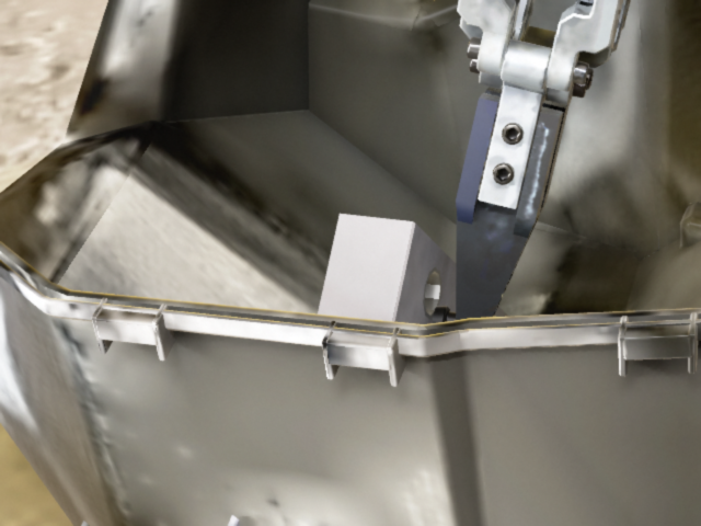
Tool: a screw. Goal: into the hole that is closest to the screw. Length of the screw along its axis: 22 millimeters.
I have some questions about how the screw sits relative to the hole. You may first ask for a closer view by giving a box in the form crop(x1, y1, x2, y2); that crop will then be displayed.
crop(350, 240, 500, 390)
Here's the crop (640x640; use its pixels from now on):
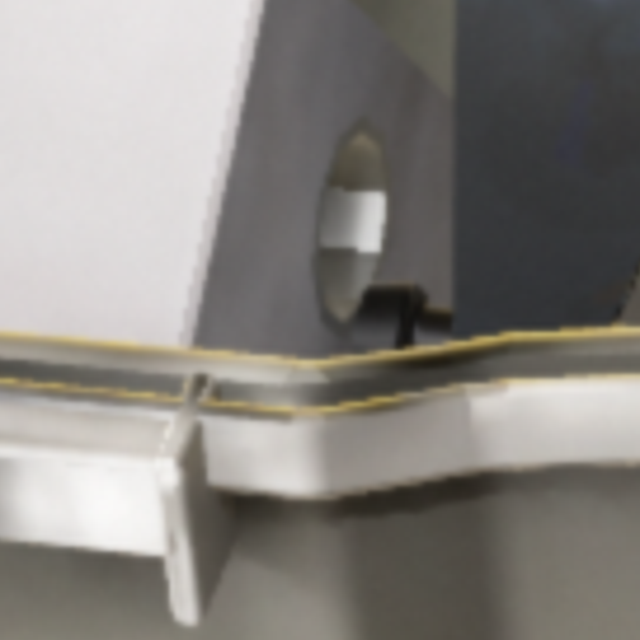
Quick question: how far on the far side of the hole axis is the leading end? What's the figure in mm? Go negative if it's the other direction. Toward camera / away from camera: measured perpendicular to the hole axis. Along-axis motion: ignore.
1.6
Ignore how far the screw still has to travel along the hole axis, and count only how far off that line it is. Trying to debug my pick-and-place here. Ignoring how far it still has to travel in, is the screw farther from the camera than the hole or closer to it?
Farther
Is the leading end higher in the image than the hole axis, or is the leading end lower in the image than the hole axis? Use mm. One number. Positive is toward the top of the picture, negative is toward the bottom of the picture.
-6.5
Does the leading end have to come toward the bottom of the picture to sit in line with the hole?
no
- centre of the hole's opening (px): [352, 227]
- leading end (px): [366, 338]
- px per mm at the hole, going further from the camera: 5.7
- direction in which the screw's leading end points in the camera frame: [-0.95, -0.09, 0.29]
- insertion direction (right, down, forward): [-0.92, -0.11, 0.37]
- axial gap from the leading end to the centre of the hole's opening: 1.2 mm
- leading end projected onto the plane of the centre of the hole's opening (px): [348, 335]
